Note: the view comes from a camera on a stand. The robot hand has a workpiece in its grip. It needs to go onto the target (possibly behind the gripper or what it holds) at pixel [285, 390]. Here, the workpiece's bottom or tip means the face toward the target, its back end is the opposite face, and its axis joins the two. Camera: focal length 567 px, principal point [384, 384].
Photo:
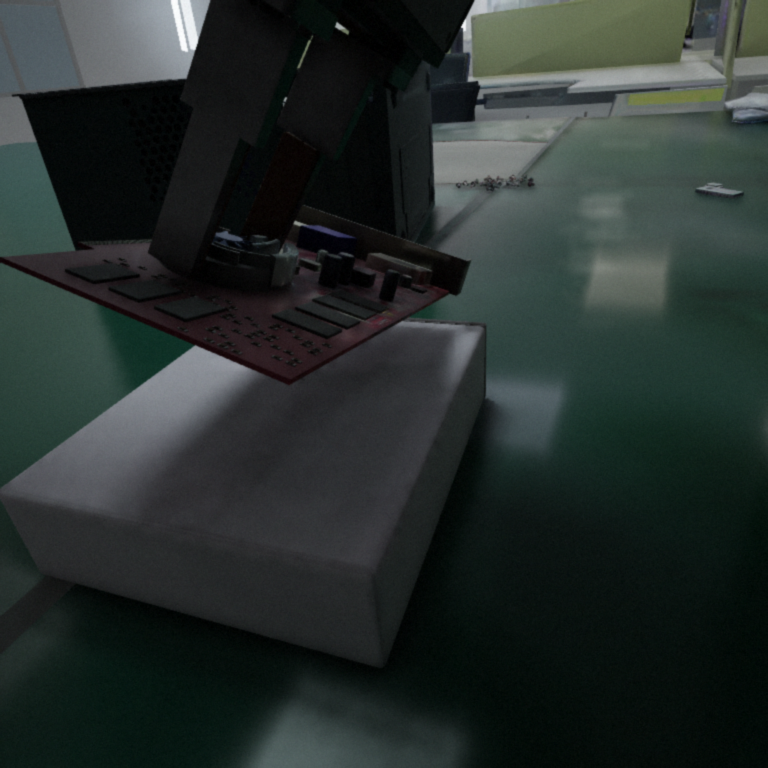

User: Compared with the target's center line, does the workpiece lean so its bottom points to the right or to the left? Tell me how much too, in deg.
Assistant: Left, 21°
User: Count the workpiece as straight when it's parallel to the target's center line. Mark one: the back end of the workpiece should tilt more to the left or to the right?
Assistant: left
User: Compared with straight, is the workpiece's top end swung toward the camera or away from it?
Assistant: The top end is swung away from the camera.
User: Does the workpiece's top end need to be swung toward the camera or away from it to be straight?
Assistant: The top end needs to be swung toward the camera.
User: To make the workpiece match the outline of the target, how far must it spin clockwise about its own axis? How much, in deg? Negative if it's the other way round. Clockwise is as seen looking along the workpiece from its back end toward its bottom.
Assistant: -1
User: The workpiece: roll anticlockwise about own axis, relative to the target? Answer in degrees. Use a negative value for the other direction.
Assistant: -1
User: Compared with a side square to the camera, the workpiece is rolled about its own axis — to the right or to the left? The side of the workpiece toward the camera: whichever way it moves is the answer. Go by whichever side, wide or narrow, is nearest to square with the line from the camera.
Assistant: Left
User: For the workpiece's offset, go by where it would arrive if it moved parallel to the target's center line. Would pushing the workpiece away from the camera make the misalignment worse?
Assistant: Yes
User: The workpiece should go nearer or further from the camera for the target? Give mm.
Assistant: Nearer, 1.9 mm.
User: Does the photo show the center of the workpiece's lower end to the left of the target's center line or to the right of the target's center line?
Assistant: Right
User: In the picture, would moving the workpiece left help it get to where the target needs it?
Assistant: Yes
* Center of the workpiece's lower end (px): [285, 279]
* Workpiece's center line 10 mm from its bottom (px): [290, 255]
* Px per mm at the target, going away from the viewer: 1.1
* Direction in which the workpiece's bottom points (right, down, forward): [-0.26, 0.89, 0.38]
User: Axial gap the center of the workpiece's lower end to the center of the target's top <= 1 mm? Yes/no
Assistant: No
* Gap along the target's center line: 49.0 mm
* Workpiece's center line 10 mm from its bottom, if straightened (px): [280, 255]
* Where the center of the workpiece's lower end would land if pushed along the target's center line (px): [303, 384]
